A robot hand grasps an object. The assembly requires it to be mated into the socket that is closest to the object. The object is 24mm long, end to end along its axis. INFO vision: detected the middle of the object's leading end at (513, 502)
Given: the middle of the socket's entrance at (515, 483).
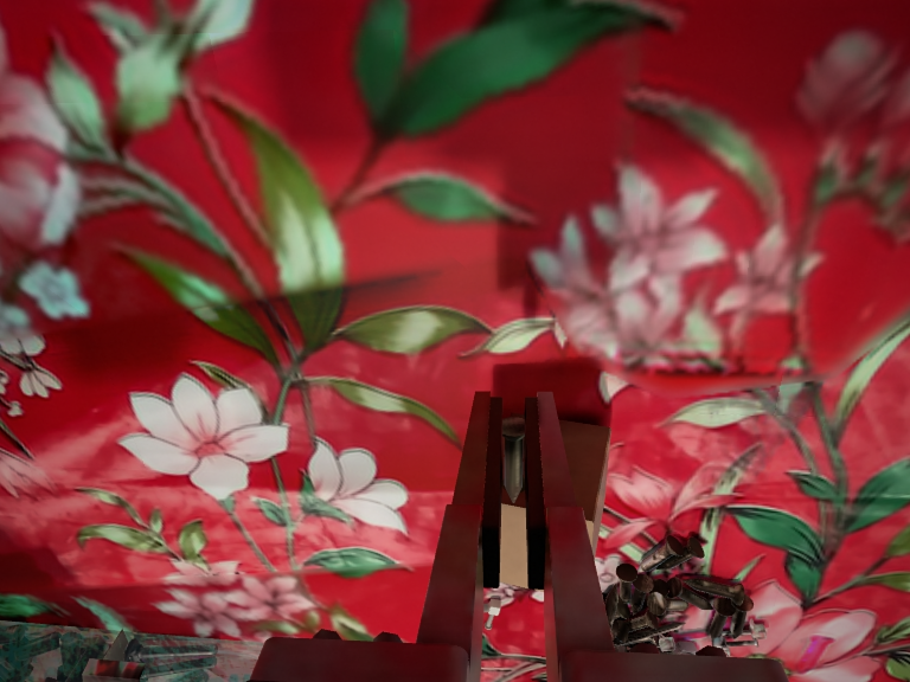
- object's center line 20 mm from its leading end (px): (513, 440)
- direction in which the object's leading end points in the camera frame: [0.04, 0.88, 0.47]
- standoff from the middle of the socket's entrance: 8 mm
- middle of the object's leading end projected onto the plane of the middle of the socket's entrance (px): (513, 524)
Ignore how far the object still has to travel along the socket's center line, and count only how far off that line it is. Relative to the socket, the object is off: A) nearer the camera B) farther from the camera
A
